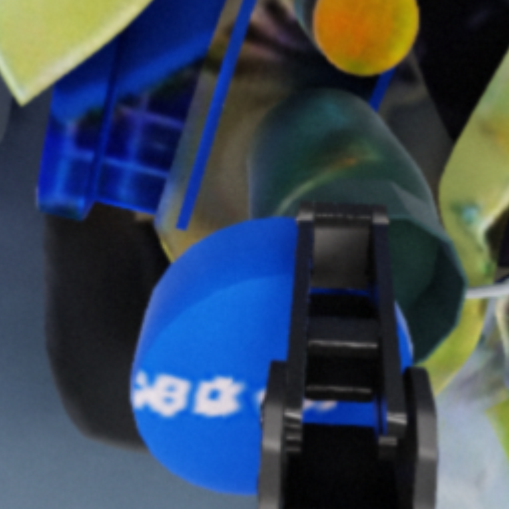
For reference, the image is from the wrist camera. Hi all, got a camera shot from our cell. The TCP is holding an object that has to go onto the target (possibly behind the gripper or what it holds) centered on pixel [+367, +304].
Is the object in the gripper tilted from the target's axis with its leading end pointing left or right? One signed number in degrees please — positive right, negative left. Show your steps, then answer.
Leading end at [271, 327]
10 mm back along its center line: [275, 349]
If it were straight, that would be at [273, 350]
The difference has a component of 1.9 px right
At about 3.56 px/mm, that's 1.9 / 3.56 = 0.5 mm
Its rear end leans asin(0.5 / 10) = 3° that way, so its leading end points left
Answer: -3

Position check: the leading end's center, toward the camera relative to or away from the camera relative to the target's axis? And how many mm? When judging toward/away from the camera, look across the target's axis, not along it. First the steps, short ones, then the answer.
Leading end at [271, 327], target at [367, 304]
Gap along the axis ≈ 8.7 mm
Pushed straight on, it lands at [270, 308]
Its miss has a component of 17.8 px toward the camera
Scale that way ≈ 2.55 px/mm
Offset = 17.8 / 2.55 = 7.0 mm
Answer: 7.0 mm toward

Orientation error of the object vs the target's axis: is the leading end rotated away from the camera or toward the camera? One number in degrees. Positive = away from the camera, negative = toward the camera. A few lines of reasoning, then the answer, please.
Leading end at [271, 327]
10 mm back along its center line: [275, 349]
If it were straight, that would be at [273, 350]
The difference has a component of 0.3 px toward the camera
At about 2.78 px/mm, that's 0.3 / 2.78 = 0.1 mm
Its rear end leans asin(0.1 / 10) = 1° that way, so its leading end points away from the camera
Answer: 1
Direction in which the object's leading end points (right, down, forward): [-0.18, -0.37, 0.91]
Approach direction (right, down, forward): [-0.13, -0.40, 0.91]
